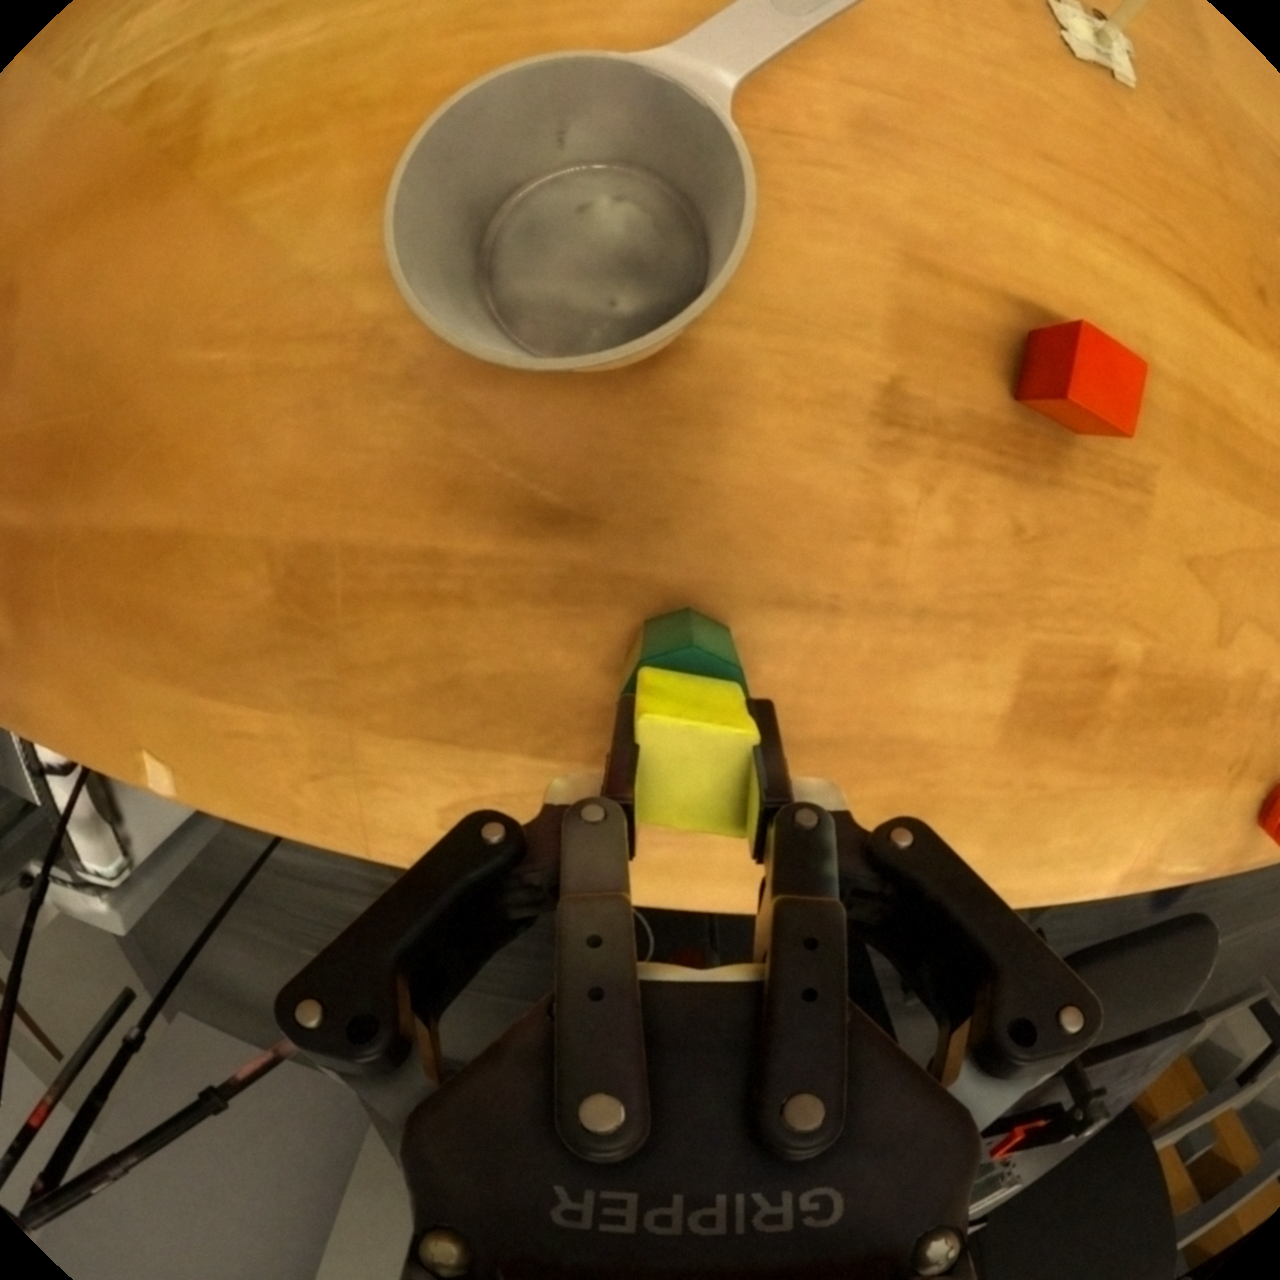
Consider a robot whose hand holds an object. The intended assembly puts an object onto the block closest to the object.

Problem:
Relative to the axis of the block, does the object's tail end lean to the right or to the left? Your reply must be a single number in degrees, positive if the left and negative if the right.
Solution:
-1
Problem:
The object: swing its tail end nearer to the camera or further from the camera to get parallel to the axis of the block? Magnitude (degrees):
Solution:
further, 4°
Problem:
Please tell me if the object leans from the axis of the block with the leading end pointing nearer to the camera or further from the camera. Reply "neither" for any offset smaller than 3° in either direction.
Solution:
further
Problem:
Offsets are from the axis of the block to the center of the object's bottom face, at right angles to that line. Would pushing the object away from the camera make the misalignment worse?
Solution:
Yes
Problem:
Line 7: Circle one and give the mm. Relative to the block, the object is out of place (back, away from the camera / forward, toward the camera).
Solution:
Back, away from the camera, 1.9 mm
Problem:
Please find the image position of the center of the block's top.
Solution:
[686, 711]
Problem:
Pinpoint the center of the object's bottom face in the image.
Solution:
[688, 722]
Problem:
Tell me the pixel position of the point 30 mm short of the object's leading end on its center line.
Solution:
[694, 773]
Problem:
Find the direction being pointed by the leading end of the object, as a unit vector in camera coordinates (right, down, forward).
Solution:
[0.03, -0.27, 0.96]
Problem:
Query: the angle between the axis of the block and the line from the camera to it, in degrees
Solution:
26°
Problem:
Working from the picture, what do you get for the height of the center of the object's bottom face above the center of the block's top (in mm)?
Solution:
3.4 mm
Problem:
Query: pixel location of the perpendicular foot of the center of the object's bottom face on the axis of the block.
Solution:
[686, 716]
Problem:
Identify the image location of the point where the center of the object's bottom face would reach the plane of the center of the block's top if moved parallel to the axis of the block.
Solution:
[688, 717]
